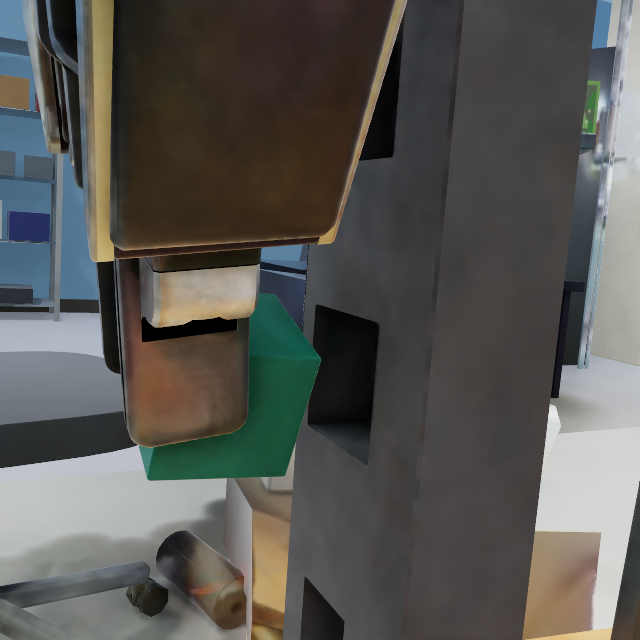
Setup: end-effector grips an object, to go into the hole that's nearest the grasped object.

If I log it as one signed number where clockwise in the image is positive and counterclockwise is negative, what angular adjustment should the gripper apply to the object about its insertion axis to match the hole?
-19°

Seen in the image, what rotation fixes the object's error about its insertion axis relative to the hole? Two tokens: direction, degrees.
anticlockwise 19

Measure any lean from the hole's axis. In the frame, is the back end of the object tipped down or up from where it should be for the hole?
up

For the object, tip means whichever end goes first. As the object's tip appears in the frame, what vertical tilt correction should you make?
Tip tilted up
